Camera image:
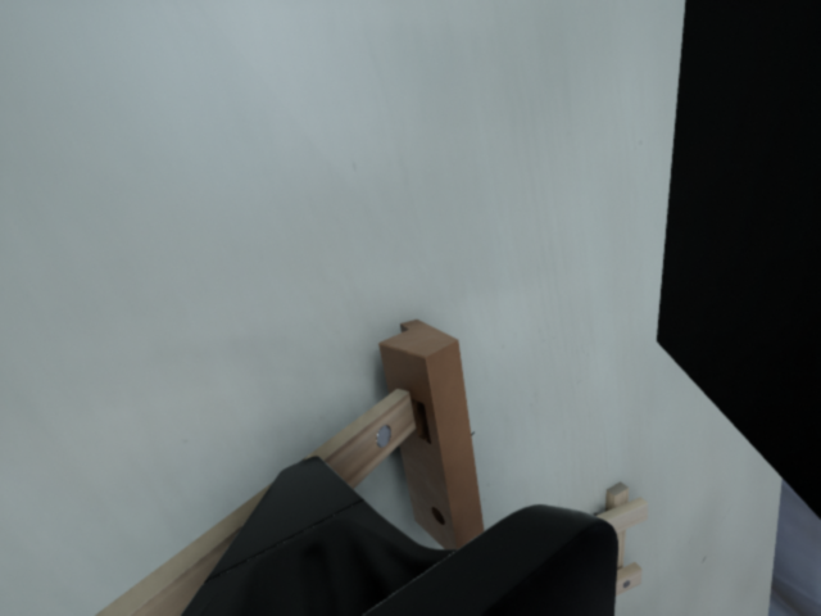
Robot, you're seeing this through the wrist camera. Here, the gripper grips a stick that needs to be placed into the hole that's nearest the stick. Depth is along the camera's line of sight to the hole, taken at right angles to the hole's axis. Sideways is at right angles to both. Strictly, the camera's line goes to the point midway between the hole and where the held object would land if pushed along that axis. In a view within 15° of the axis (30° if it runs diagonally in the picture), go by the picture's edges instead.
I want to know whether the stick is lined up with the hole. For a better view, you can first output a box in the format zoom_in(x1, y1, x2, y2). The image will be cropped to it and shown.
zoom_in(290, 340, 450, 500)
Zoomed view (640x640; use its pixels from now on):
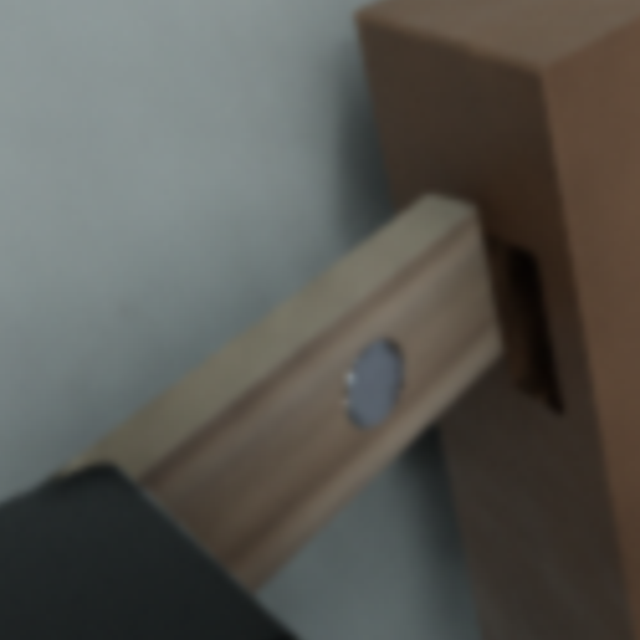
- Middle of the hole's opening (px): [523, 323]
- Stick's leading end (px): [466, 271]
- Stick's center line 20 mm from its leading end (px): [335, 385]
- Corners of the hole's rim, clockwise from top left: [482, 230], [536, 255], [564, 417], [511, 384]
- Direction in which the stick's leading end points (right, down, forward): [0.61, -0.28, 0.74]
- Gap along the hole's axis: 1.5 mm
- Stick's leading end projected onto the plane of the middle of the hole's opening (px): [477, 264]
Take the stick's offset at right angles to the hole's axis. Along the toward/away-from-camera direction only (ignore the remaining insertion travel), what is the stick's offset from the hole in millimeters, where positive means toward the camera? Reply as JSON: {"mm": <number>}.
{"mm": -2.0}
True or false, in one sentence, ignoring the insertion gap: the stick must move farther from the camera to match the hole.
False, it must not move farther from the camera.
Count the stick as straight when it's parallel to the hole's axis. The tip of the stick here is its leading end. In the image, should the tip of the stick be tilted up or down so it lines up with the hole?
down
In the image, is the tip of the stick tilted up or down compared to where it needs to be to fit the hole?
up
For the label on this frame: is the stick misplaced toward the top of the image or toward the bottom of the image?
Top
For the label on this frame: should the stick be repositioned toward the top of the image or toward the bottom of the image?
Bottom
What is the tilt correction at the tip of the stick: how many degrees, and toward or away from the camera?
9° toward the camera
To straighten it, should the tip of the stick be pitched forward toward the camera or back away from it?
The tip should be pitched forward toward the camera.
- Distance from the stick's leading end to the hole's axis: 7.8 mm
